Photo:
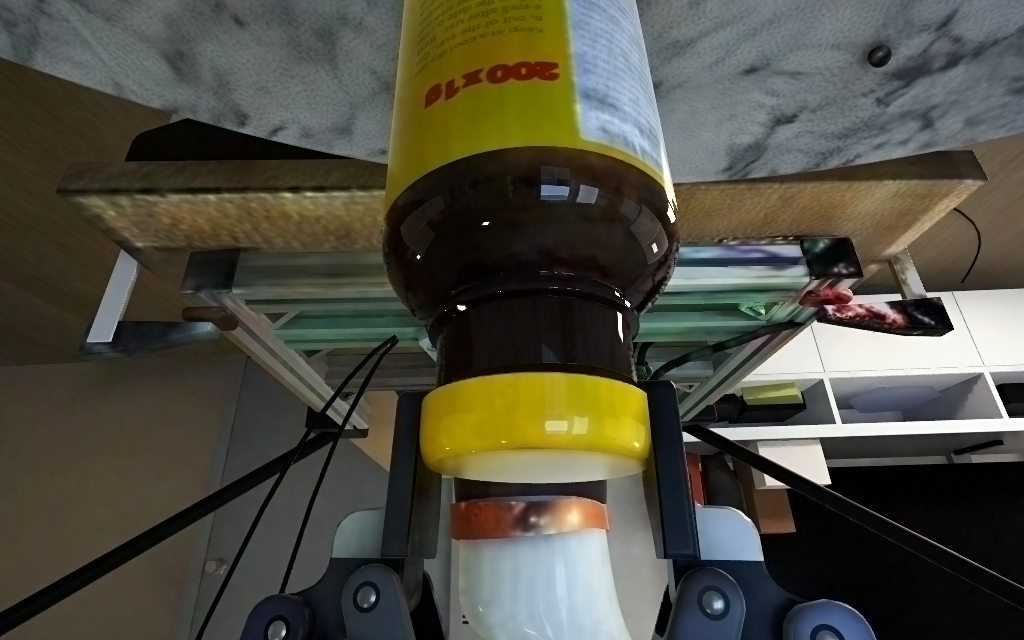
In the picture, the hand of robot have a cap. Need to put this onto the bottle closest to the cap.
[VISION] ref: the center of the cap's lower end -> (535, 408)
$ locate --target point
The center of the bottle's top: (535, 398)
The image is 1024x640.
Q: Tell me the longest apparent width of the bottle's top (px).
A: 203 px

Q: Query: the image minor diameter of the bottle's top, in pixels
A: 59 px

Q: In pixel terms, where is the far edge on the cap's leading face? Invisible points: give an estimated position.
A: (537, 432)

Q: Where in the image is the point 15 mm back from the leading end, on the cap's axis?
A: (536, 469)

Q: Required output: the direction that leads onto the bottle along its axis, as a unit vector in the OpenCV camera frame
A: [-0.02, -0.91, 0.42]

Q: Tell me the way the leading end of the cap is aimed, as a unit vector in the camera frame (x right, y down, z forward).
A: [0.01, -0.91, 0.42]

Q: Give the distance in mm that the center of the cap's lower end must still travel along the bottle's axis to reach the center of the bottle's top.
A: 1.2 mm

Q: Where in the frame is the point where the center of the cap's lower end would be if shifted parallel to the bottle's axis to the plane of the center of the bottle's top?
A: (535, 403)

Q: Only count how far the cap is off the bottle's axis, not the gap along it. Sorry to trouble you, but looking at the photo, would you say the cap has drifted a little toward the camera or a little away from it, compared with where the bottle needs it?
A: away

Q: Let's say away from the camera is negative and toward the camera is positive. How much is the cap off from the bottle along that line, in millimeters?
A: -3.9 mm
